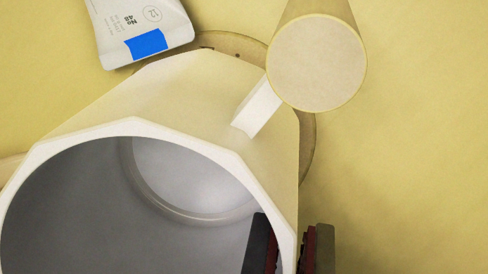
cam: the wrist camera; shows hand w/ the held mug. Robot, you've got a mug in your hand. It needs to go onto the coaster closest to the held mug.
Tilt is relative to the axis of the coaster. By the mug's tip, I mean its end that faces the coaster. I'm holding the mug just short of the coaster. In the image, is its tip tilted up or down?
Up
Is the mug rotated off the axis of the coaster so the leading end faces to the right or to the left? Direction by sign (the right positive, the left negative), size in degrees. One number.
0
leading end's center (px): [205, 143]
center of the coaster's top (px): [214, 132]
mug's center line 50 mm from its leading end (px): [182, 188]
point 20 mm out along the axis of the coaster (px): [208, 140]
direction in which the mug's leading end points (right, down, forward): [0.06, -0.28, 0.96]
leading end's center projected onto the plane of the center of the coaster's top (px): [215, 132]
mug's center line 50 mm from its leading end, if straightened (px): [182, 170]
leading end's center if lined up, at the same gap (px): [205, 144]
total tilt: 8 degrees
